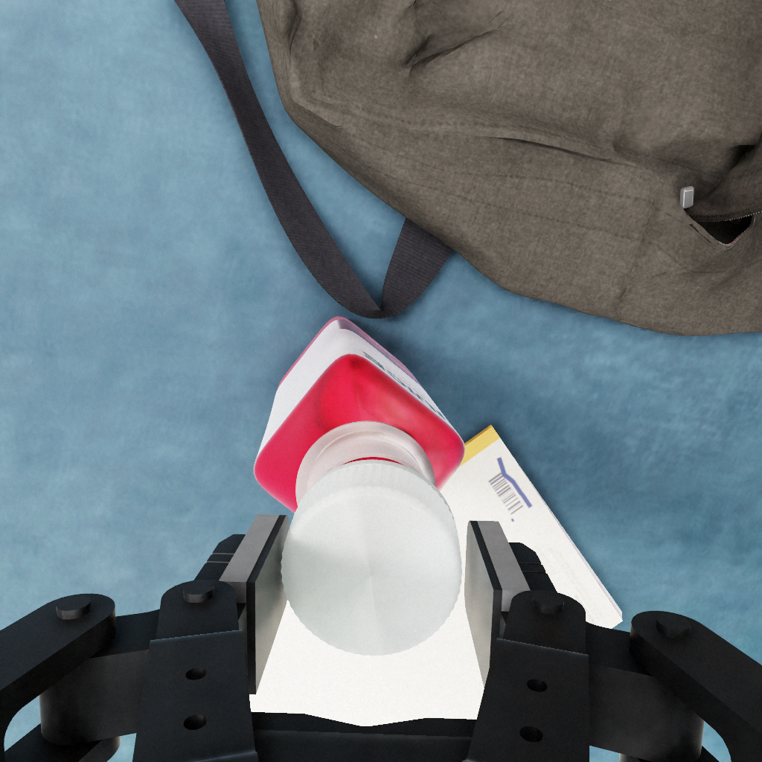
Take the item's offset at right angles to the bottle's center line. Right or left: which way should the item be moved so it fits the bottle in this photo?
right
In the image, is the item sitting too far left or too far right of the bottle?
Left
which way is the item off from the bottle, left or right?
left
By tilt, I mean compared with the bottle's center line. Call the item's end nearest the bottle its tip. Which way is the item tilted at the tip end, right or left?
Right
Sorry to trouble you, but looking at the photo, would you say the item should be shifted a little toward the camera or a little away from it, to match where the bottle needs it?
toward
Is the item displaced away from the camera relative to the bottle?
Yes
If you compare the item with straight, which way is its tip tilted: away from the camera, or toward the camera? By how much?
Away from the camera, 2 degrees
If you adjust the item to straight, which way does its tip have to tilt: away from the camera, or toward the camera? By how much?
Toward the camera, 2 degrees
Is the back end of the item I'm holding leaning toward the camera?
Yes.
